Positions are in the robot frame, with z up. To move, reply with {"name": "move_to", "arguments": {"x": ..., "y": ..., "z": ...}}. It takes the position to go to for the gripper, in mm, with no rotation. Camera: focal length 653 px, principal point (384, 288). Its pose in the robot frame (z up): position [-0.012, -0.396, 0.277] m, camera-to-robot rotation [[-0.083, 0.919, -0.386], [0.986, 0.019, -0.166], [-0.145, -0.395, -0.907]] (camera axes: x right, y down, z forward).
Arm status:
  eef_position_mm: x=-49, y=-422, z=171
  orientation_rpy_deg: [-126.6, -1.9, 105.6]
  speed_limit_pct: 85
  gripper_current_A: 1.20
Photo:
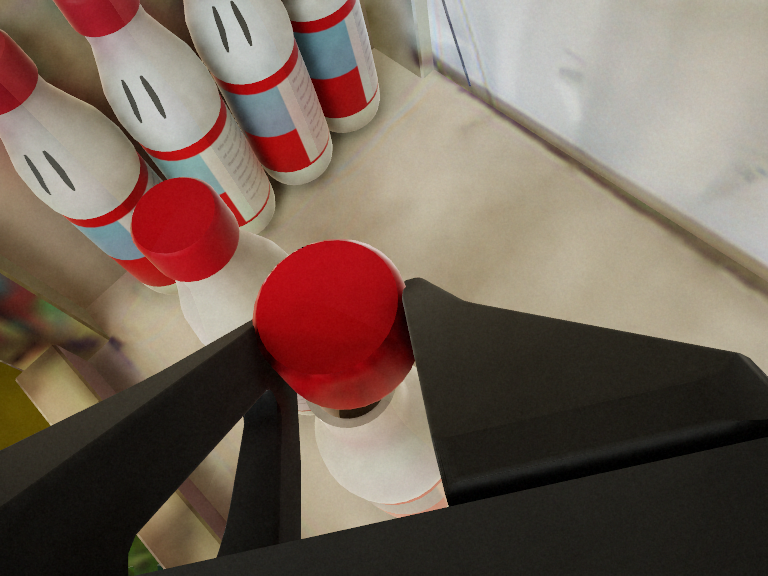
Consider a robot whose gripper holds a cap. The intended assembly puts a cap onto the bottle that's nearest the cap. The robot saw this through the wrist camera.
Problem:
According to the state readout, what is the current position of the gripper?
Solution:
x=-49, y=-422, z=171
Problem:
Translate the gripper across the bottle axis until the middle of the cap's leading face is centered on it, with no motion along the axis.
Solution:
{"name": "move_to", "arguments": {"x": -51, "y": -429, "z": 171}}
